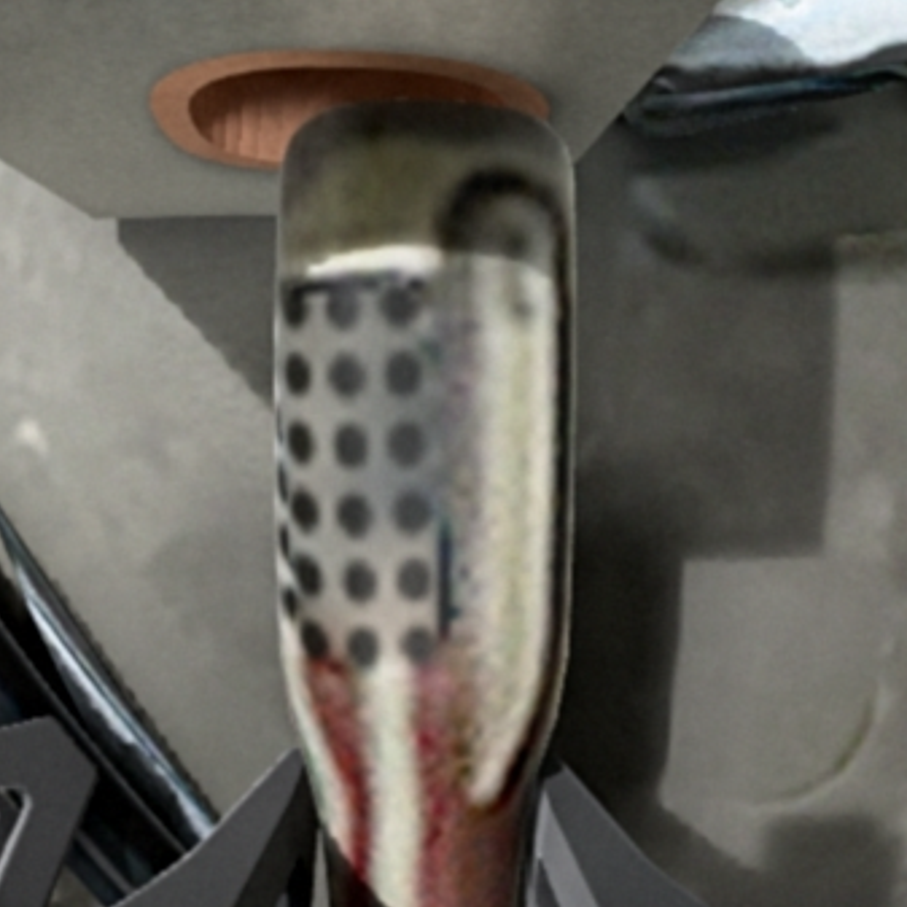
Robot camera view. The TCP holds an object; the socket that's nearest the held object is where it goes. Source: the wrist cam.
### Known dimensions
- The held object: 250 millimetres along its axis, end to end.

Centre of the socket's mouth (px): (347, 123)
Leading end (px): (426, 133)
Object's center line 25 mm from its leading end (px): (421, 339)
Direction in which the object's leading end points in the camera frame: [0.02, -0.99, -0.11]
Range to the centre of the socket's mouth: 10.0 cm
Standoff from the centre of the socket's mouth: 2 mm
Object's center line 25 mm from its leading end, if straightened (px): (420, 339)
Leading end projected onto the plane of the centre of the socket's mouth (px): (426, 119)
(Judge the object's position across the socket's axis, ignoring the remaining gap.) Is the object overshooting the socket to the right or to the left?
right
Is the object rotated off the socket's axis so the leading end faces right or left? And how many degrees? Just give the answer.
0°
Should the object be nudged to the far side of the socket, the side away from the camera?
Yes
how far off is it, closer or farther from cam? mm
closer, 3 mm
